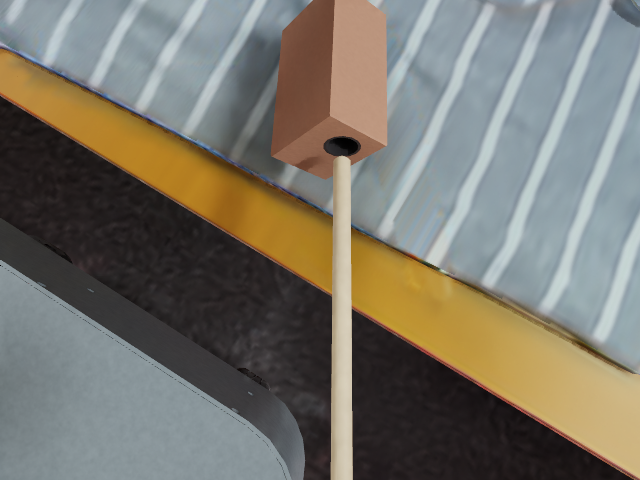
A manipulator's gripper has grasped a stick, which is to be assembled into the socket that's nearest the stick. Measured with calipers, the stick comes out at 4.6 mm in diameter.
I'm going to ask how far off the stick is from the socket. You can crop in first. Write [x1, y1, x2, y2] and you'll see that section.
[260, 70, 430, 240]
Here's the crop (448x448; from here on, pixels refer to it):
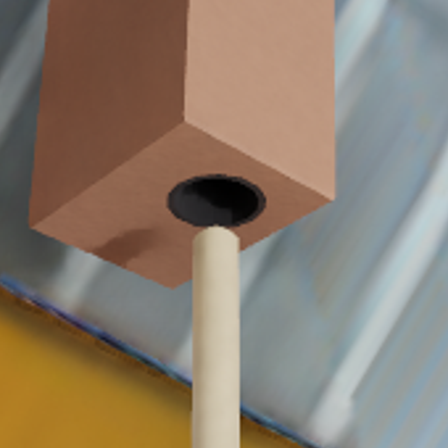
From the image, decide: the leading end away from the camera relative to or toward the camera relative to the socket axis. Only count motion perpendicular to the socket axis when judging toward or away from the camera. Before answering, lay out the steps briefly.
Leading end at [215, 232], socket at [216, 202]
Gap along the axis ≈ 4.6 mm
Pushed straight in, it lands at [217, 194]
Its miss has a component of 8.3 px toward the camera
Scale that way ≈ 5.33 px/mm
Offset = 8.3 / 5.33 = 1.6 mm
So: Toward
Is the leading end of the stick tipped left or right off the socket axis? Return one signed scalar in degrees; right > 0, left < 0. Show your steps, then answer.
Leading end at [215, 232]
20 mm back along its center line: [215, 413]
If it were straight, that would be at [210, 413]
The difference has a component of 5.6 px right
At about 10.47 px/mm, that's 5.6 / 10.47 = 0.5 mm
Its tail end leans asin(0.5 / 20) = 1° that way, so its leading end points left
So: -1
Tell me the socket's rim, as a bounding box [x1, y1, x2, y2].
[174, 178, 258, 225]
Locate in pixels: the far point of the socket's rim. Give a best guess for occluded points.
[215, 225]
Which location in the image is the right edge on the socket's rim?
[259, 203]
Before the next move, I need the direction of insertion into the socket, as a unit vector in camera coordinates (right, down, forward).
[0.04, -0.93, 0.37]
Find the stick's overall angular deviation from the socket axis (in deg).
2°
